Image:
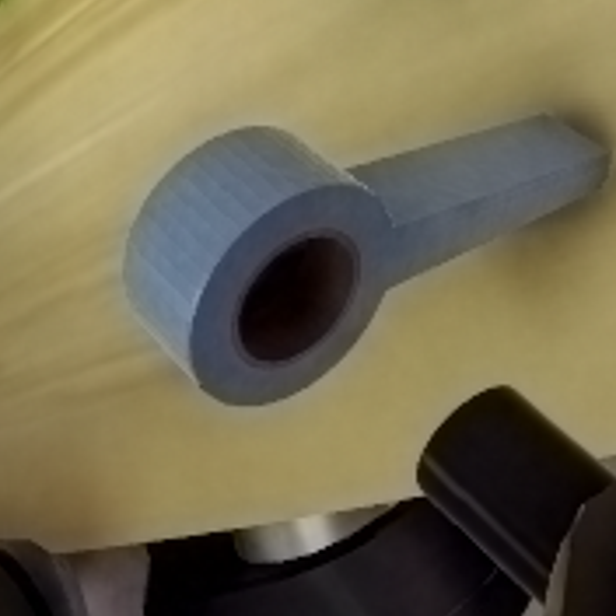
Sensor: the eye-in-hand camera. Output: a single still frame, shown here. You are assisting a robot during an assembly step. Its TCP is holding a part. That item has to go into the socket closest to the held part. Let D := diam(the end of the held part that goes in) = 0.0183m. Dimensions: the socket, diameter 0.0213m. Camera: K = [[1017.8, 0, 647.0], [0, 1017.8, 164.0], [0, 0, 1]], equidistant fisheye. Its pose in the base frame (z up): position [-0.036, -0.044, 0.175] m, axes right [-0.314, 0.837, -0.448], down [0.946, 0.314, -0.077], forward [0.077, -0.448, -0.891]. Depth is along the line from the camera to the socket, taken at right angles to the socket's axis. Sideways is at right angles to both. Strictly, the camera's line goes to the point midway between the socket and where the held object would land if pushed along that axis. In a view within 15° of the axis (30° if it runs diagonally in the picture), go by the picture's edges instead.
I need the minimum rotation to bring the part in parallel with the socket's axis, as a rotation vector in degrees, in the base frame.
[-2, 0, 3]
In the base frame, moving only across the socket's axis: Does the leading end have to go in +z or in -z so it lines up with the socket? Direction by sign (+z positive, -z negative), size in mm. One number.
2
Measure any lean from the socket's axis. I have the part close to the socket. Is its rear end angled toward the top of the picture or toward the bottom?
Bottom
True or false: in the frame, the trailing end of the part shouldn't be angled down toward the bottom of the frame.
True
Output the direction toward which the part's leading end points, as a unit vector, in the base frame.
[-0.21, -0.98, -0.03]
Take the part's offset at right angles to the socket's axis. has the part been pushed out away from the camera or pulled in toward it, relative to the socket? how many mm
pushed out away from the camera, 2 mm
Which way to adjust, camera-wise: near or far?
Near.
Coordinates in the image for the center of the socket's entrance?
(298, 300)
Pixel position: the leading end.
(467, 438)
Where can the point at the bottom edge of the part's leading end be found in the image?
(420, 489)
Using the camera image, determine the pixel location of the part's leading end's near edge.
(442, 418)
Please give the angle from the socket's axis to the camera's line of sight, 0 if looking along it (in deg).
53
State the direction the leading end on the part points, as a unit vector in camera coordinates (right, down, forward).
[-0.74, -0.50, 0.45]
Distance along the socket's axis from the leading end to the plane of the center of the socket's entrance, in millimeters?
34 mm
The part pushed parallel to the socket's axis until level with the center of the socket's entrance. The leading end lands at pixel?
(305, 302)
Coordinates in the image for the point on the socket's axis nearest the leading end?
(460, 438)
